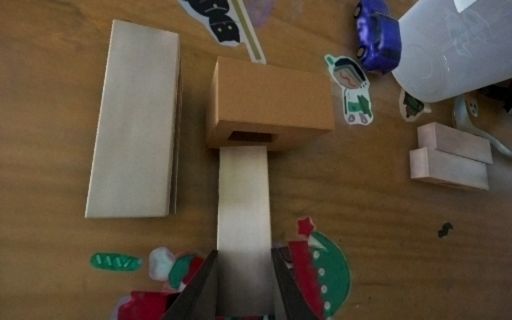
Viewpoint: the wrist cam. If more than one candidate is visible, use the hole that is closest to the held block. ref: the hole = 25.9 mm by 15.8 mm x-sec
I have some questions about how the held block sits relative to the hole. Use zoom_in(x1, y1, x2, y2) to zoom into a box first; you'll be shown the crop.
zoom_in(150, 80, 390, 320)
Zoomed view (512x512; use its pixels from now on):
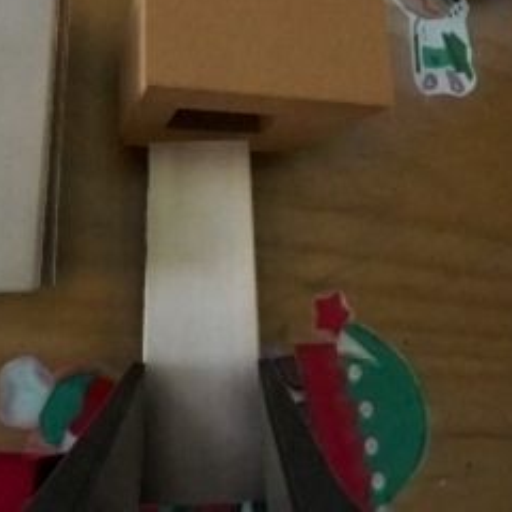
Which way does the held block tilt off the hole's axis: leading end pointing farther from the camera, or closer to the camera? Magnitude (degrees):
9° farther
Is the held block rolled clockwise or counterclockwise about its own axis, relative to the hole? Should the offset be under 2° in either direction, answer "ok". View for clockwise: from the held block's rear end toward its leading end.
counterclockwise
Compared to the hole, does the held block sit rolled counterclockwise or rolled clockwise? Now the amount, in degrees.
17° counterclockwise
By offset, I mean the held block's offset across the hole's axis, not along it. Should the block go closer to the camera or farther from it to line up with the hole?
Closer
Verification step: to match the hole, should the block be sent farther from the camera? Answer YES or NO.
NO
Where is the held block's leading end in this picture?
(199, 150)
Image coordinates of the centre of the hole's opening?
(223, 122)
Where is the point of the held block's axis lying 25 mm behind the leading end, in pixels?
(201, 247)
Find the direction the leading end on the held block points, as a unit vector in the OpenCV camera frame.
[-0.03, -0.94, 0.34]
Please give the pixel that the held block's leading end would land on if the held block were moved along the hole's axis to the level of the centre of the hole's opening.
(199, 132)
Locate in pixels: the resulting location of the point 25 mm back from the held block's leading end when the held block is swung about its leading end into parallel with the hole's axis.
(202, 248)
